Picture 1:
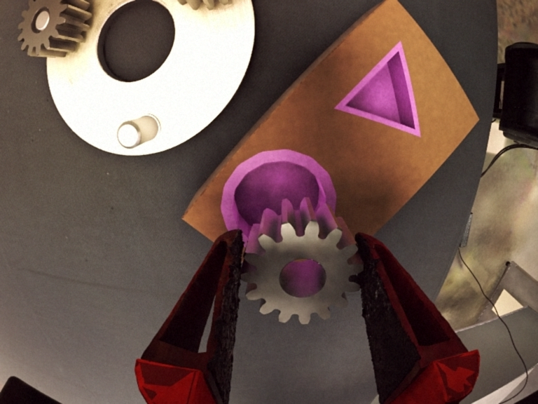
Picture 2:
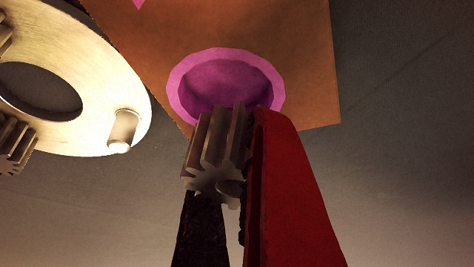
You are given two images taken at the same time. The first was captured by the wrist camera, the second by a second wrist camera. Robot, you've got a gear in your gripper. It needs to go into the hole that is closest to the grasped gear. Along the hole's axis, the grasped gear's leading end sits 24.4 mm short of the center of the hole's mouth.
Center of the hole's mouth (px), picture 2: (226, 97)
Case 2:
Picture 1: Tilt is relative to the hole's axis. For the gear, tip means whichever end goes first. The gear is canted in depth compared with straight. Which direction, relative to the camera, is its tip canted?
Away from the camera
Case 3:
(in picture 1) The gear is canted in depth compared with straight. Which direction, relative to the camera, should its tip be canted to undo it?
Toward the camera
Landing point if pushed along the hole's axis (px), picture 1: (291, 219)
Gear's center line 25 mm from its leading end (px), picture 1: (302, 278)
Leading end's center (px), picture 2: (244, 134)
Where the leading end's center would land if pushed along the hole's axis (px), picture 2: (244, 94)
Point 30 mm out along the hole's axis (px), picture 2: (223, 148)
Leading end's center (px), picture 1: (299, 245)
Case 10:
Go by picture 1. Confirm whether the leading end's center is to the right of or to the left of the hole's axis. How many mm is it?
Right, 4 mm
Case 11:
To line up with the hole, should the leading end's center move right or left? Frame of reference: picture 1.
Left
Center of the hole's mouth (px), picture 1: (279, 207)
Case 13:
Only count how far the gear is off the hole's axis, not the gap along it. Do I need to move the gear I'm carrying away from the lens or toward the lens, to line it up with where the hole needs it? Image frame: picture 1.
I need to move it toward the lens.
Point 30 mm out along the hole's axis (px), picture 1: (285, 238)
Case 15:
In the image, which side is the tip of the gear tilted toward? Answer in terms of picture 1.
Right
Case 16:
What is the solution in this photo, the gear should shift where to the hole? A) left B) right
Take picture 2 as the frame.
A
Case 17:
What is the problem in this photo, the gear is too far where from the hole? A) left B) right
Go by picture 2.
B
